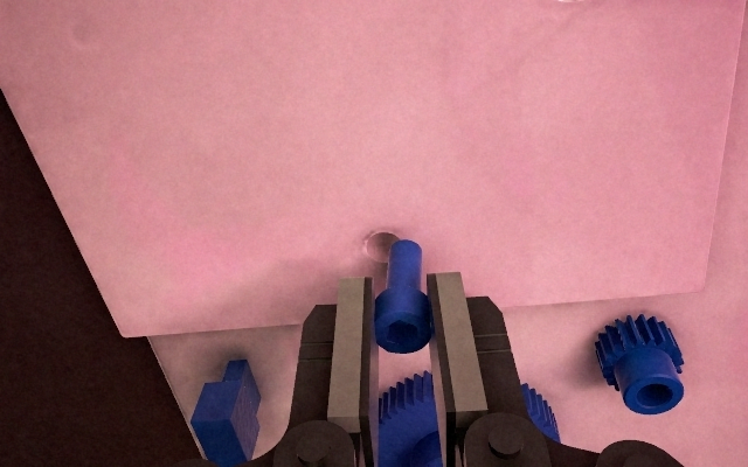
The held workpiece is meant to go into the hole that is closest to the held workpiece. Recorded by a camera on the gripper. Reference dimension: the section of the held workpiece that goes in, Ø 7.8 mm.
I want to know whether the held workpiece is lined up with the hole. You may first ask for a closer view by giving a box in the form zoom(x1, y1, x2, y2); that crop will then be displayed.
zoom(310, 160, 470, 320)
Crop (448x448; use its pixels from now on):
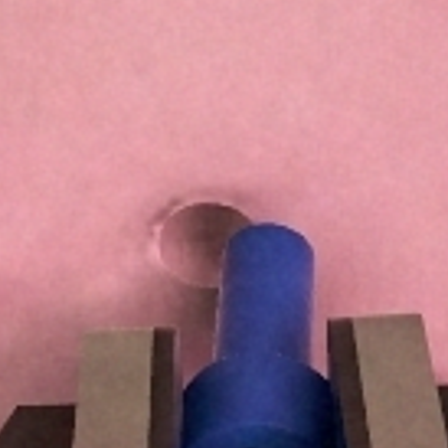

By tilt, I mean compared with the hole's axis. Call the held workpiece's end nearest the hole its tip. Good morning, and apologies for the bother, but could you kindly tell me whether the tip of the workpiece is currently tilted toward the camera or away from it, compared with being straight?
Toward
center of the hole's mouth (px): (209, 246)
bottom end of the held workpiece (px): (268, 256)
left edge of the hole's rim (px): (159, 243)
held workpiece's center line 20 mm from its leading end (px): (260, 422)
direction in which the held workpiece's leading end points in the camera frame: [0.07, -0.60, 0.80]
